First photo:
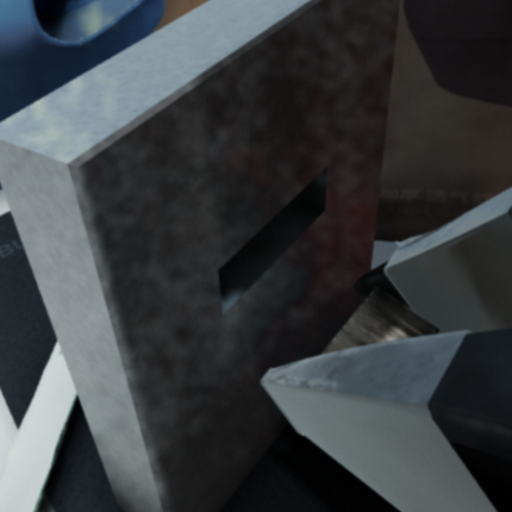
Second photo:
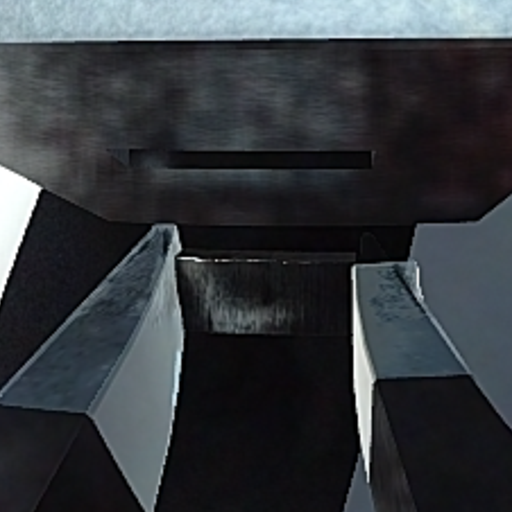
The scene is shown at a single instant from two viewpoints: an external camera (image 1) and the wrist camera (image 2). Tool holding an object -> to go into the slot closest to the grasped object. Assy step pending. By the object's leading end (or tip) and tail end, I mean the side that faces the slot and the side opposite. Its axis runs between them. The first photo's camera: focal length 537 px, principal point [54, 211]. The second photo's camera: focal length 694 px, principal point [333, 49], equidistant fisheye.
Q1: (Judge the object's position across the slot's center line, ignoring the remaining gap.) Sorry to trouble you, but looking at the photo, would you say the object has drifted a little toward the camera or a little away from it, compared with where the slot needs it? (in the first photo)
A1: away
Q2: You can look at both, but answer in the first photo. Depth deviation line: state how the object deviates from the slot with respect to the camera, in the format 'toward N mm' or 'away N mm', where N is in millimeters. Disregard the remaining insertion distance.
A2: away 15.9 mm
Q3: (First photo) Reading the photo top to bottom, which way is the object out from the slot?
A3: Toward the bottom
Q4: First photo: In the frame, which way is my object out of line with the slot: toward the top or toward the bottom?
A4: bottom
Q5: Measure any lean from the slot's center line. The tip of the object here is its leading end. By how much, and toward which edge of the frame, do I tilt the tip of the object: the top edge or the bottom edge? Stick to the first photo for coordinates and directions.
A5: 13° toward the bottom edge
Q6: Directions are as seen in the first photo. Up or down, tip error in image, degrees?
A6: Up 13°
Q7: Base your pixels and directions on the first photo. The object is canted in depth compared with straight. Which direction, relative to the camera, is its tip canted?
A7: Toward the camera
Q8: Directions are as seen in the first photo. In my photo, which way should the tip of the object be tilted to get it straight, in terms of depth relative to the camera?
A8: Away from the camera
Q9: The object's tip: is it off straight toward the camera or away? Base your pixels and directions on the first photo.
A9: Toward, by 15°.
